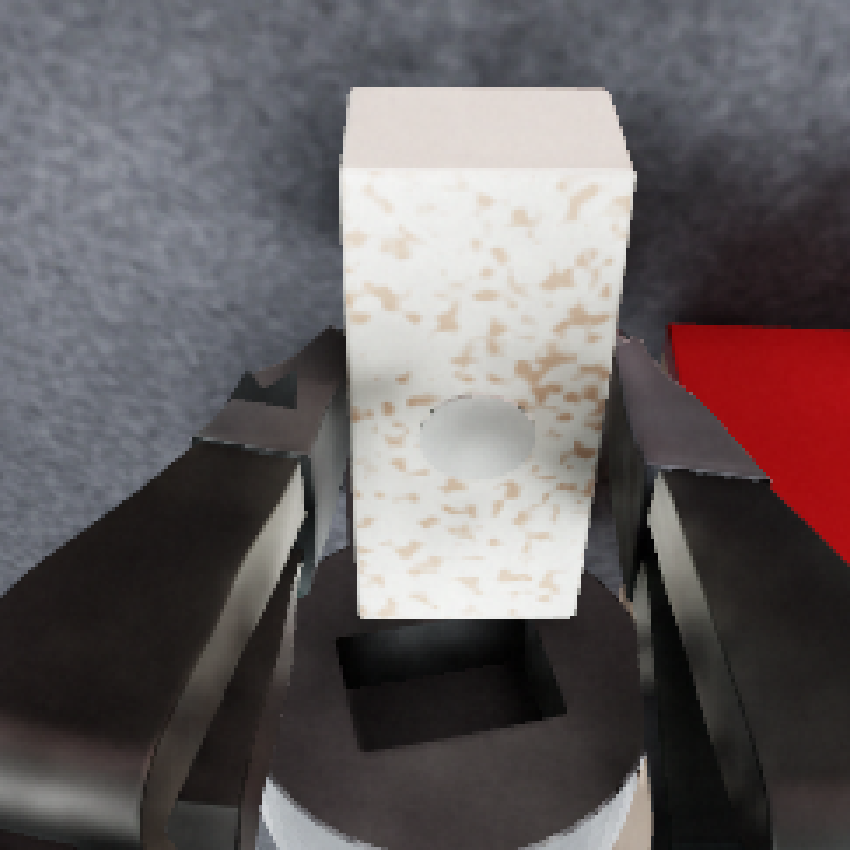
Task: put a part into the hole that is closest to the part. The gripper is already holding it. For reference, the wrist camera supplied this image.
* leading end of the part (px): [465, 568]
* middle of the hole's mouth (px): [448, 676]
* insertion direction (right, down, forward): [-0.02, 0.86, 0.52]
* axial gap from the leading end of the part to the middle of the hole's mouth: 25 mm
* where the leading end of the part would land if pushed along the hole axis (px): [459, 663]
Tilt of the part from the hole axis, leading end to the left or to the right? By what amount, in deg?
0°
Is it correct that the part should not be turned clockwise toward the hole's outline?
Yes
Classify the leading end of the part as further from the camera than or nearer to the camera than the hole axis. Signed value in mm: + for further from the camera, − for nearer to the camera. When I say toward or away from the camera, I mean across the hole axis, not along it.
3
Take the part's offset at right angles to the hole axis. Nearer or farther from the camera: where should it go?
nearer
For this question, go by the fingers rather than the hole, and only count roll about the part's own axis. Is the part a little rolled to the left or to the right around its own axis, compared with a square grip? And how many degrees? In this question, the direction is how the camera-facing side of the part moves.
5° right
